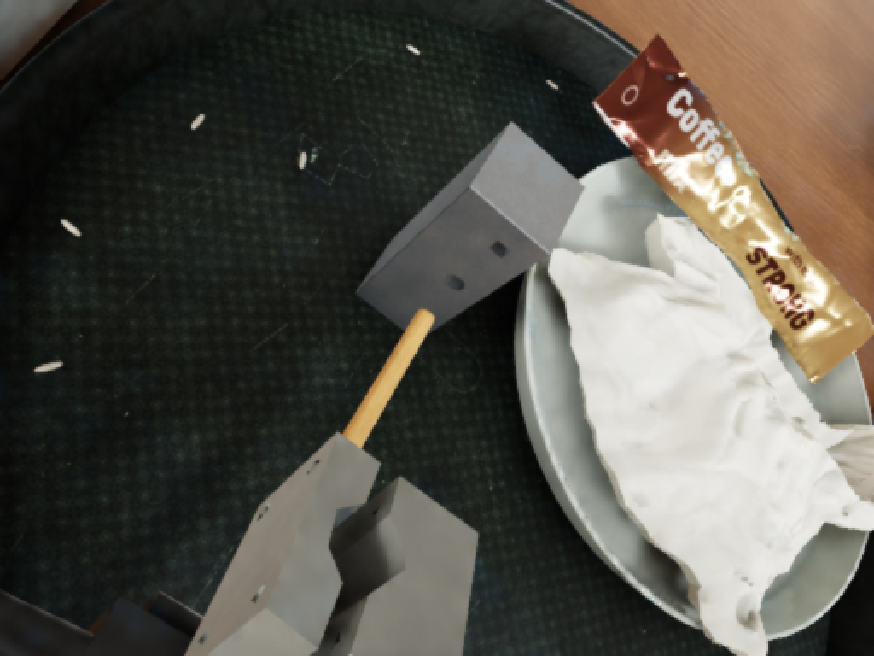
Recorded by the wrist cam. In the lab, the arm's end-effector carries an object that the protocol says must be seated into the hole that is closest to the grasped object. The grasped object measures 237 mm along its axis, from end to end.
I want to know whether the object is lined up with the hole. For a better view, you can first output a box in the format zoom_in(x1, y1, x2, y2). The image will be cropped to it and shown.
zoom_in(350, 240, 530, 420)
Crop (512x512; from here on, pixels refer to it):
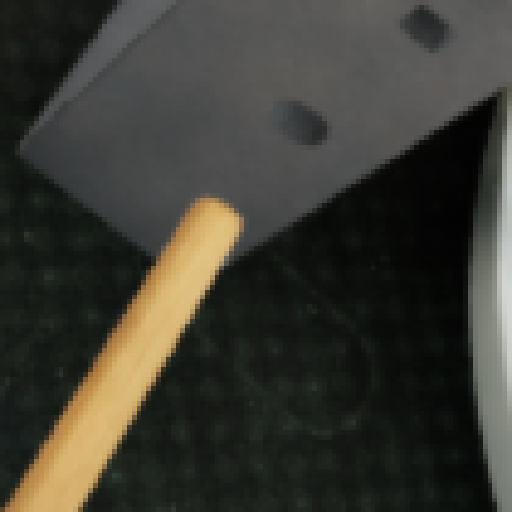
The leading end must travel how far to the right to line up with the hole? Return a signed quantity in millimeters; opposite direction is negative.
2.1
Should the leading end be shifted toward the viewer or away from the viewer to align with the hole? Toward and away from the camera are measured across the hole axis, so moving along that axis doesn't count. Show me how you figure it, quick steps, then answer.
Leading end at [220, 211], hole at [298, 122]
Gap along the axis ≈ 9.1 mm
Pushed straight in, it lands at [260, 146]
Its miss has a component of 39.6 px away from the viewer
Scale that way ≈ 5.62 px/mm
Offset = 39.6 / 5.62 = 7.0 mm
Answer: Toward
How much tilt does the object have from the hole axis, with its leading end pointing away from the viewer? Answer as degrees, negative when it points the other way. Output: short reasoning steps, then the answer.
If it were straight, the object would be seen about 58° from end-on
It's seen about 58° from end-on
Its back end leans 58 - 58 = 0°
Answer: 0
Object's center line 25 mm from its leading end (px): [103, 407]
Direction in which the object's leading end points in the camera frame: [0.43, -0.74, 0.52]
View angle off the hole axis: 55°
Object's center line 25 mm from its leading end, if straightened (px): [100, 406]
